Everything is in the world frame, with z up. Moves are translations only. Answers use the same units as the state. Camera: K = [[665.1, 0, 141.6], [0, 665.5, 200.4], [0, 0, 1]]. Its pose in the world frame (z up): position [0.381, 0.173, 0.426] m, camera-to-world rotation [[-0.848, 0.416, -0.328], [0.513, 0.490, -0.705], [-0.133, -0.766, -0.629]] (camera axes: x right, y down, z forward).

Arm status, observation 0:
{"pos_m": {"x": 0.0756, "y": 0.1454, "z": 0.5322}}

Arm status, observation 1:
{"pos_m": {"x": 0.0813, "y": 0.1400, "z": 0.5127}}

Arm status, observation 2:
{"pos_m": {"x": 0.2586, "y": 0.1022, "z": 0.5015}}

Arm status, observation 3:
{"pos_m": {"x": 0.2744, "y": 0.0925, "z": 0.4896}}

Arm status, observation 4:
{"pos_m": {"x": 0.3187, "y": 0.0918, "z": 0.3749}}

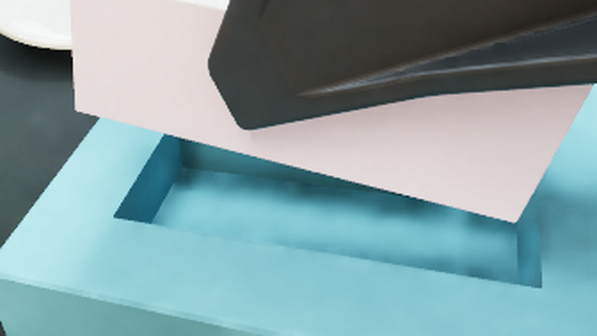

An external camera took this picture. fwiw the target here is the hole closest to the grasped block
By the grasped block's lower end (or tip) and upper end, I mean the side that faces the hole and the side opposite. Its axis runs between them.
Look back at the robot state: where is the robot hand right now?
{"x": 0.3187, "y": 0.0918, "z": 0.3749}

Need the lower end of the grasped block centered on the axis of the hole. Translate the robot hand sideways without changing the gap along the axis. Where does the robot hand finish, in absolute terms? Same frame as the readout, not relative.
{"x": 0.3160, "y": 0.0954, "z": 0.3749}

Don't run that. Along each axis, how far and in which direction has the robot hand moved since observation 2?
{"x": 0.0601, "y": -0.0104, "z": -0.1266}
